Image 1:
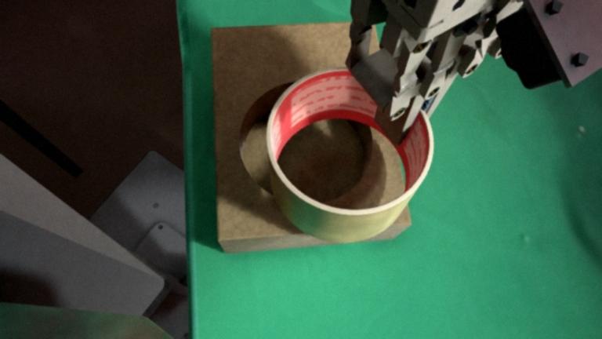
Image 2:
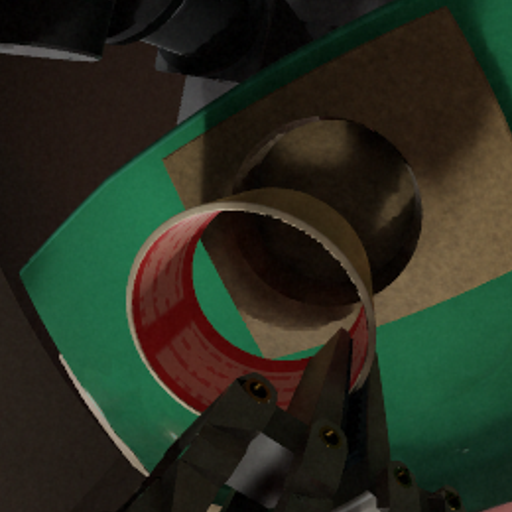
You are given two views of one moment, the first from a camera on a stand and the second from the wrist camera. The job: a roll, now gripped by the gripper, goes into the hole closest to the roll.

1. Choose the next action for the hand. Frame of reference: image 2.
Swing the roll's rear end 3° to the left and 4° toward the bottom of the picture, pivoting on its leading end. Shift the roll 18 mm to the right and 28 mm toward the top of the picture. Then push it straight in.
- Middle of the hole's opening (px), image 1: (306, 139)
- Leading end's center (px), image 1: (340, 175)
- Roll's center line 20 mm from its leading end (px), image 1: (343, 160)
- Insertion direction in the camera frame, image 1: [-0.05, 0.34, 0.94]
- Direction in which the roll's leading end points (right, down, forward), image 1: [-0.02, 0.41, 0.91]
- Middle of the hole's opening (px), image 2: (322, 216)
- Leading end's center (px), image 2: (274, 283)
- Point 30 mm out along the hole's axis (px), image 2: (309, 235)
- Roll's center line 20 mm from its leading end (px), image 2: (262, 300)
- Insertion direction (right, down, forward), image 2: [0.26, -0.18, 0.95]
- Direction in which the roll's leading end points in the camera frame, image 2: [0.20, -0.12, 0.97]
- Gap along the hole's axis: 11 mm
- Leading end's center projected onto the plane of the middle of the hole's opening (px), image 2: (281, 273)
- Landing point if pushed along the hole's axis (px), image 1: (337, 181)
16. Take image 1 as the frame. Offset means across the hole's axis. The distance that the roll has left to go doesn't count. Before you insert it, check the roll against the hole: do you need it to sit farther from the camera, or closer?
Farther
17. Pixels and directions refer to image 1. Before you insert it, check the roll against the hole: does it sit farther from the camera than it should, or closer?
Closer
